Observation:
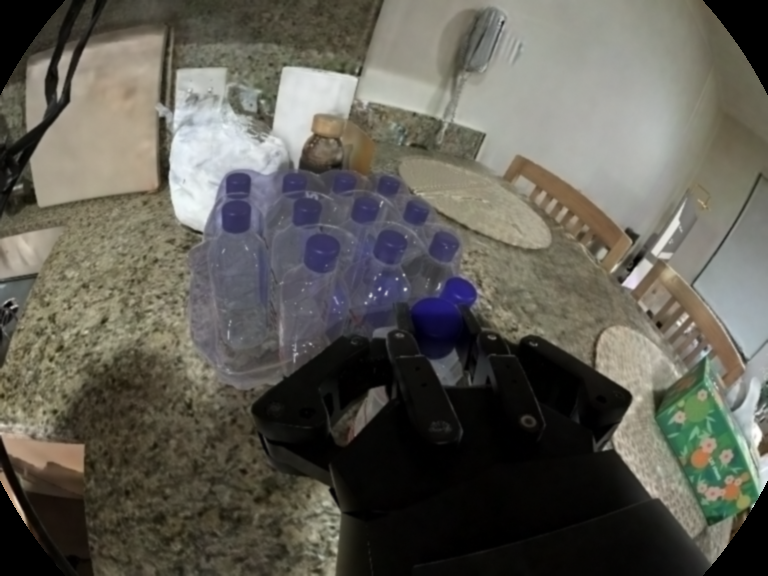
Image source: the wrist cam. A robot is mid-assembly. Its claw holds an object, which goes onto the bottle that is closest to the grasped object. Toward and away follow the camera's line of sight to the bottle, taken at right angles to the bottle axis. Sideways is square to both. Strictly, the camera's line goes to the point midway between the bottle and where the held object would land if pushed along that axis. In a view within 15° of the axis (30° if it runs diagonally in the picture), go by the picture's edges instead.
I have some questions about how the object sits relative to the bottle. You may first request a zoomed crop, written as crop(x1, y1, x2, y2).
crop(340, 270, 480, 410)
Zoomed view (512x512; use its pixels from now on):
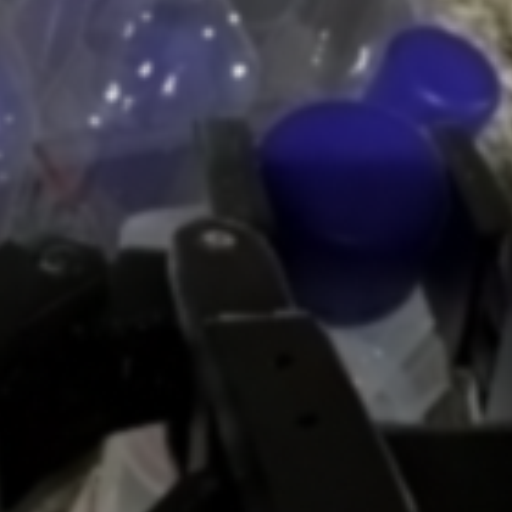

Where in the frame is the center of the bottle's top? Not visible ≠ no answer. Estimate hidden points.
[388, 352]

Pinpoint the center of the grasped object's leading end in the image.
[330, 248]

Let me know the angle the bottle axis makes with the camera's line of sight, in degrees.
42°

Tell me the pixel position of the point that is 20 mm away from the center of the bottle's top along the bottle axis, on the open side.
[442, 284]

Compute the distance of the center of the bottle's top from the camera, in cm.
18.4 cm

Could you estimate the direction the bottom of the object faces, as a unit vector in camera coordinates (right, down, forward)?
[-0.05, 0.71, 0.71]

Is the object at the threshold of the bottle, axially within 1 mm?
no

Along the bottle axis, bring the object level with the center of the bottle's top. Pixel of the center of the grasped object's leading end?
[290, 311]

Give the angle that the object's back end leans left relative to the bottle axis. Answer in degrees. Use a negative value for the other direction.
9

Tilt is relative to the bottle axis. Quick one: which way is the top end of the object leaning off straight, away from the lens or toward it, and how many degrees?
Toward the lens, 10°

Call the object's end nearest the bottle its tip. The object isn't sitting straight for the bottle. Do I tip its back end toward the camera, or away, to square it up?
Away

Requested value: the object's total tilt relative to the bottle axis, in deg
13°
